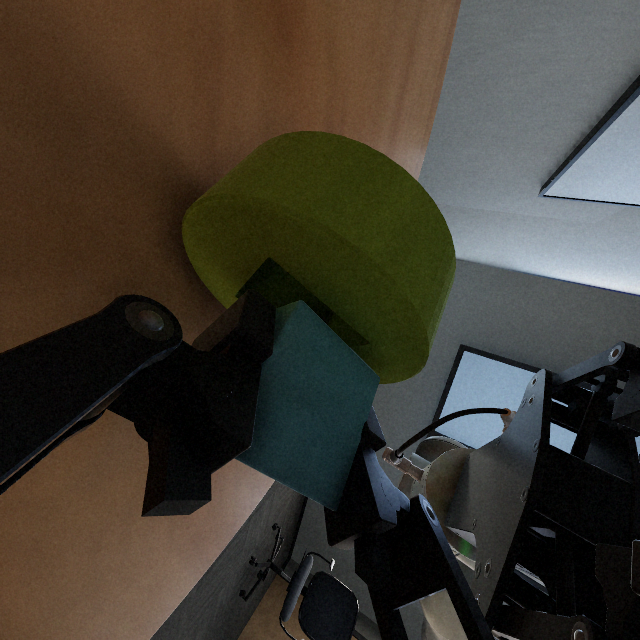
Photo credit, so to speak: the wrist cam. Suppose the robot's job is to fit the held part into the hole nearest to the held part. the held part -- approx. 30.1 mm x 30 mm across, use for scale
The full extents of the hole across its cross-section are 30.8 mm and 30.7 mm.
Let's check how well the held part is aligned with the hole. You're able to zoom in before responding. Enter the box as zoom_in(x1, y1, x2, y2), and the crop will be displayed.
zoom_in(140, 130, 500, 490)
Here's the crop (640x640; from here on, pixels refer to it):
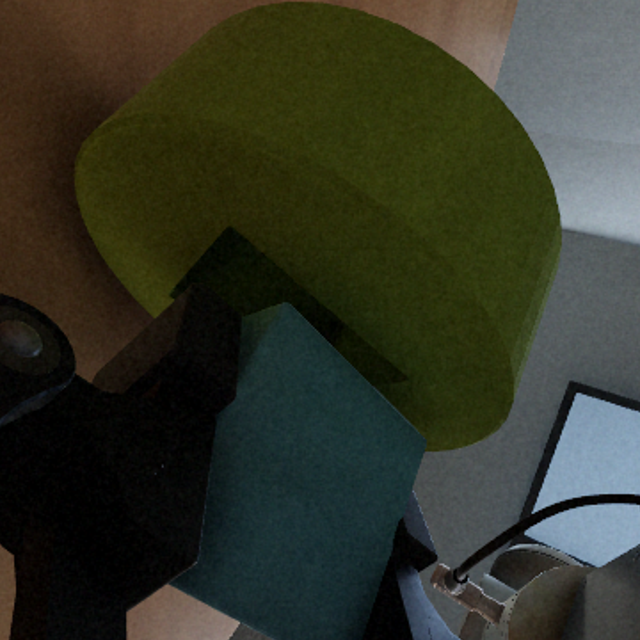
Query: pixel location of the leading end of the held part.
(294, 386)
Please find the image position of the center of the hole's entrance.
(275, 332)
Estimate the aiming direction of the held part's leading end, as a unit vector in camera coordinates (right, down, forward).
[0.40, -0.76, 0.52]
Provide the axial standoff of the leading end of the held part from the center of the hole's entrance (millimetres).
5.1
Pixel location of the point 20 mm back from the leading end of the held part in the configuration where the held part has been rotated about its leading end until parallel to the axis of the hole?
(222, 510)
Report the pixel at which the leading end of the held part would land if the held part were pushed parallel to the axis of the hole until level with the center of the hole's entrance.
(310, 360)
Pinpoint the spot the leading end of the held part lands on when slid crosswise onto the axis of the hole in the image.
(257, 359)
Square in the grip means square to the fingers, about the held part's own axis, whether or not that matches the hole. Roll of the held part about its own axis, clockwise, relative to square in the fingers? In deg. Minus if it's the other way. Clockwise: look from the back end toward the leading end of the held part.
0
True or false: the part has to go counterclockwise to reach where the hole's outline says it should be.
True.
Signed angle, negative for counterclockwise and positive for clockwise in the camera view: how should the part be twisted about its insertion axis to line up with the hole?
-9°
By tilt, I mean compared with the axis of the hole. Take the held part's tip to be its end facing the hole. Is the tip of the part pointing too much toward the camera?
No
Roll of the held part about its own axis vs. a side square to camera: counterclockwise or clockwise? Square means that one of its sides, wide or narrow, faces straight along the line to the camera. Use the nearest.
Clockwise
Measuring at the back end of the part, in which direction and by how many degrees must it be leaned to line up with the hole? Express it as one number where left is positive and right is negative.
+2°
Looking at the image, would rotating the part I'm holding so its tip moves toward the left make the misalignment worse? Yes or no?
Yes
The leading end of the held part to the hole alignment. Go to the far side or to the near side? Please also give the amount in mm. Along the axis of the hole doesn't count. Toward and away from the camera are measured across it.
2.0 mm to the near side
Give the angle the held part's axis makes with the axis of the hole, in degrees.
6
